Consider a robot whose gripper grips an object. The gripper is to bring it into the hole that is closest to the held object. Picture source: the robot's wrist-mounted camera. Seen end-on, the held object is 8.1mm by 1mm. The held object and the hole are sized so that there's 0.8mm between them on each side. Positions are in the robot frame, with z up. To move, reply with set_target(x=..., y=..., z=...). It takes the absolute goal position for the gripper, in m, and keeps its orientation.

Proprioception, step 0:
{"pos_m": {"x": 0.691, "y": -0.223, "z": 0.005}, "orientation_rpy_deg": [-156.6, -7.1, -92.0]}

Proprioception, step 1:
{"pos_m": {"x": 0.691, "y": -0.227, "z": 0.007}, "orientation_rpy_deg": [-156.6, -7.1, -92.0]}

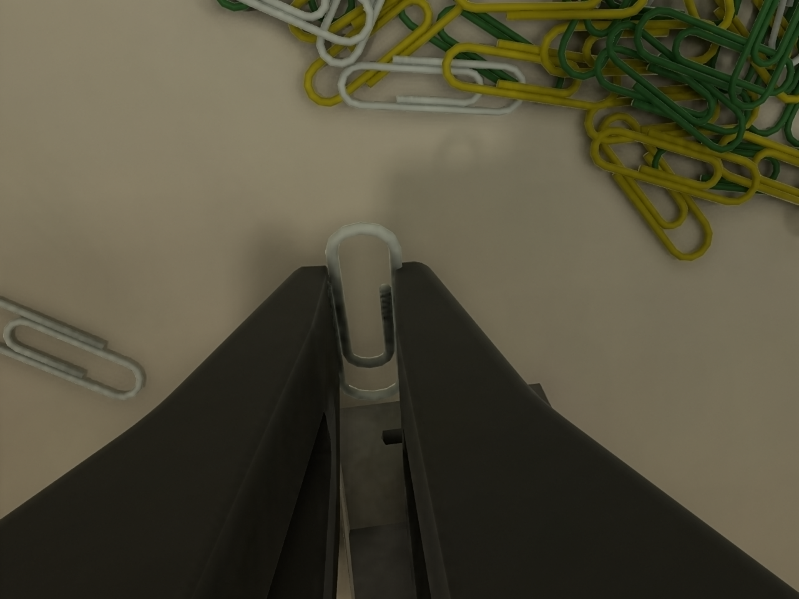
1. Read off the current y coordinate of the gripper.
-0.227
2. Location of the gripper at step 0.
{"x": 0.691, "y": -0.223, "z": 0.005}
